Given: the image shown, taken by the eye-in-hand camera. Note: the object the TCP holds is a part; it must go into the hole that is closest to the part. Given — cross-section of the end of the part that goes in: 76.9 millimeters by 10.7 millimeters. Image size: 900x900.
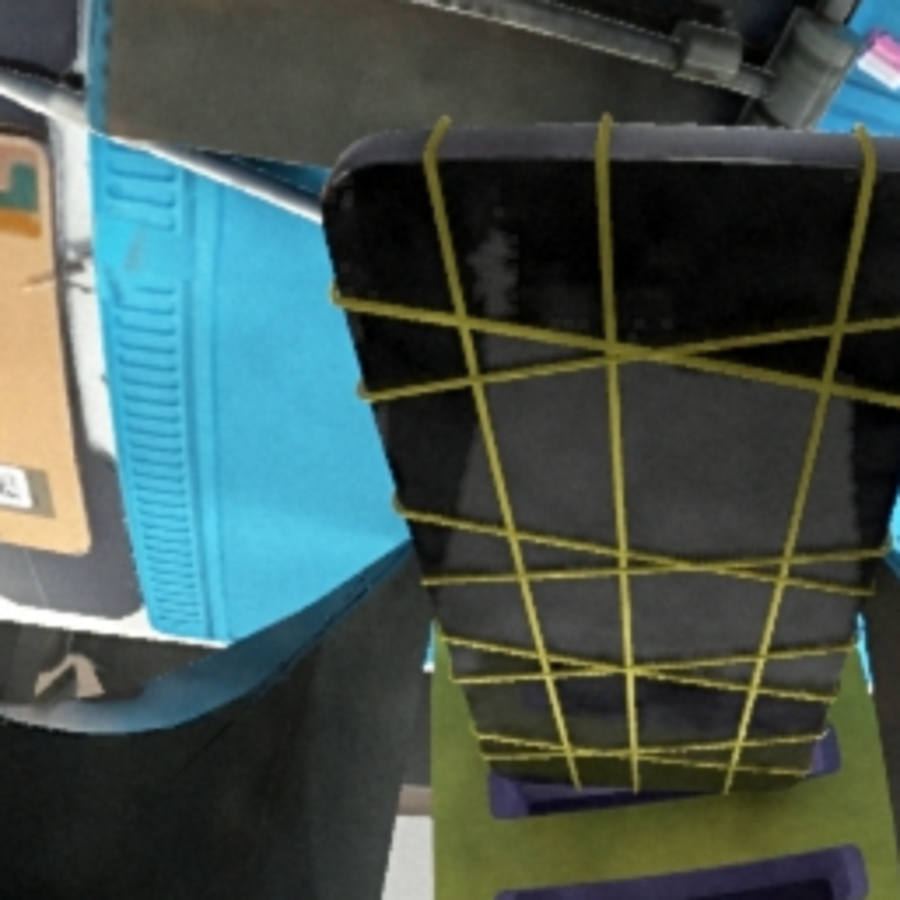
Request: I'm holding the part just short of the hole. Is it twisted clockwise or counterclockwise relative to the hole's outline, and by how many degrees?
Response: Clockwise, 9 degrees.

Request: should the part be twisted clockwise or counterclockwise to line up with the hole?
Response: counterclockwise

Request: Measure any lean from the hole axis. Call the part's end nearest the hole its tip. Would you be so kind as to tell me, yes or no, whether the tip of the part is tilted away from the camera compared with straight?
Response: No

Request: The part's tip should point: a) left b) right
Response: b

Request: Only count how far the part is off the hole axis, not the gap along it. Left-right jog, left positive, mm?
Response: -4.2 mm
